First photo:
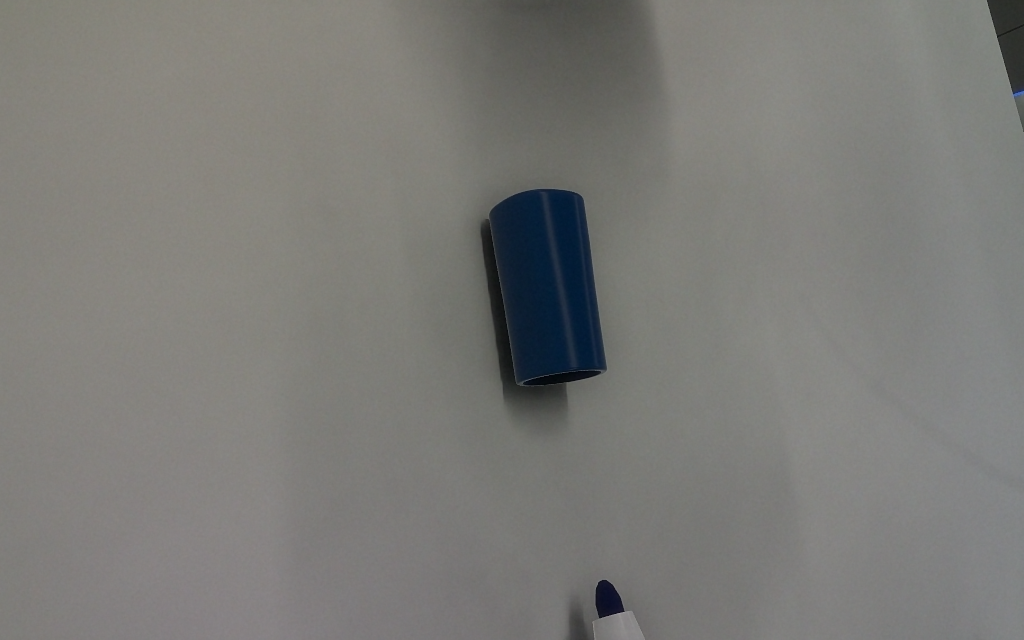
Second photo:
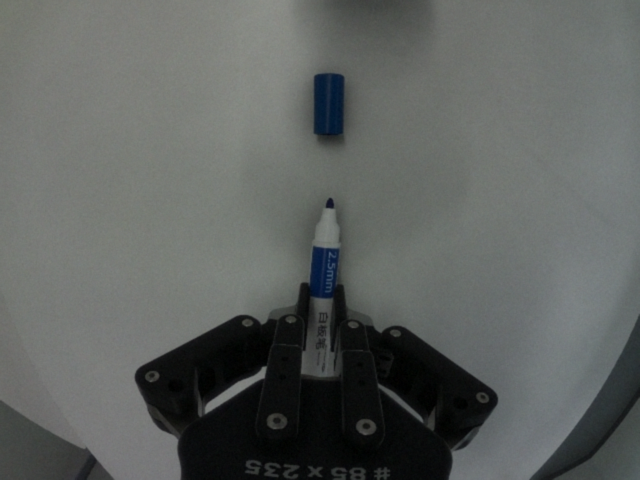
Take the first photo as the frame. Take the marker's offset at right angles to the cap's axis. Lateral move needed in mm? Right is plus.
-2 mm
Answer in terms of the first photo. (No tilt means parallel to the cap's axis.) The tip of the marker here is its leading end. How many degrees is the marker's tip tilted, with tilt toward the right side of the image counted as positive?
-7°
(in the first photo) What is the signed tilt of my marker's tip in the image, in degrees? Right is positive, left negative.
-7°
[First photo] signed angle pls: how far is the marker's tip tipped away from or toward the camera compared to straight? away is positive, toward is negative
+13°
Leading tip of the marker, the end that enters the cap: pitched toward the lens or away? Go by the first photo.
Away
